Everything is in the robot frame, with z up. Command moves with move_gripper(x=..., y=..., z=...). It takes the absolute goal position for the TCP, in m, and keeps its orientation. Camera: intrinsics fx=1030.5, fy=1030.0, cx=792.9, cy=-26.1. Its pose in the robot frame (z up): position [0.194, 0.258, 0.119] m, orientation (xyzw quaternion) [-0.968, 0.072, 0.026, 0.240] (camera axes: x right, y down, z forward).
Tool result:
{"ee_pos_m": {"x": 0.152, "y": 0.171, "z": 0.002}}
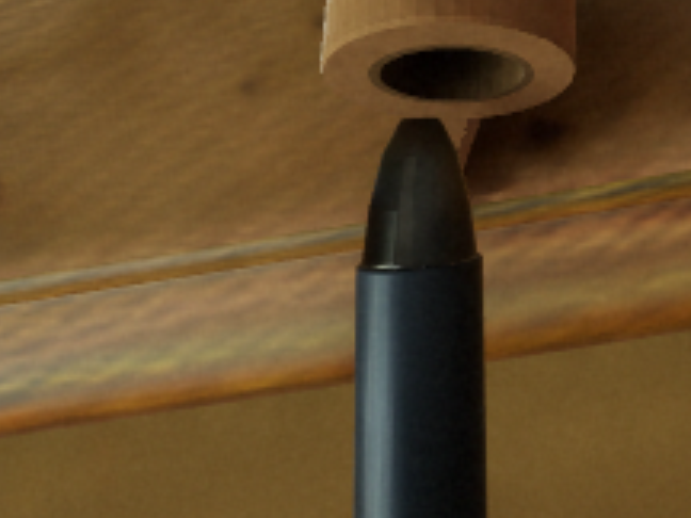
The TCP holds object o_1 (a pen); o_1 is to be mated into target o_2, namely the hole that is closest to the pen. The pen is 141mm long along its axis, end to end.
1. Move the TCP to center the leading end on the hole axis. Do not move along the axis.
move_gripper(x=0.156, y=0.171, z=0.004)

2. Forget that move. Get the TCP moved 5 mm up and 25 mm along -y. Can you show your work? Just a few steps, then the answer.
Now at {"x": 0.152, "y": 0.171, "z": 0.002}
Move by {"x": 0.000, "y": -0.025, "z": 0.005}
x: 0.152 + 0.000 = 0.152
y: 0.171 - 0.025 = 0.146
z: 0.002 + 0.005 = 0.007
Answer: move_gripper(x=0.152, y=0.146, z=0.007)
